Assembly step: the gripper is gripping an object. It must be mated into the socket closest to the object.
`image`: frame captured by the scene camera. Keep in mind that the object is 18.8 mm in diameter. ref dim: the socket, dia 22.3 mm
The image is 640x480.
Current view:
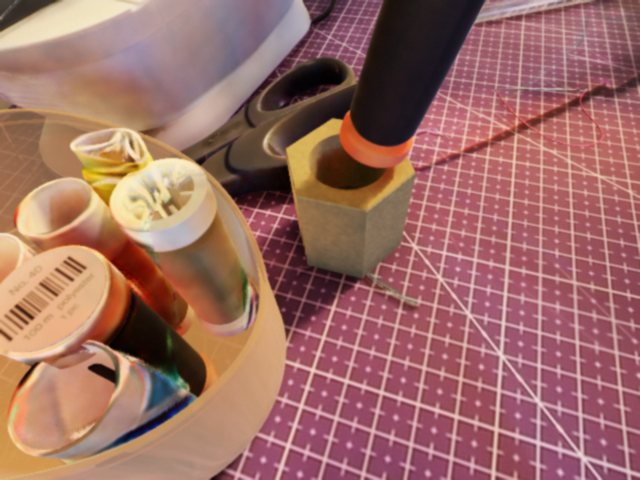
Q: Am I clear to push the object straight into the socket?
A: Not yet. Tilt the object's rear end 14 deg left and 2 deg away from the camera, pivoting on its bottom. Shift the object 7 mm left. Then guide it straight in.
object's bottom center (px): x=373, y=141
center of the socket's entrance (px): x=347, y=159
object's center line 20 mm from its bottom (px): x=401, y=74
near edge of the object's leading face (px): x=373, y=167
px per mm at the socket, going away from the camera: 2.5
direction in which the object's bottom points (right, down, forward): [-0.18, 0.51, 0.84]
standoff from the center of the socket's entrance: 7 mm
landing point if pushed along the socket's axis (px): x=372, y=159
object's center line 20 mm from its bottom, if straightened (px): x=379, y=69
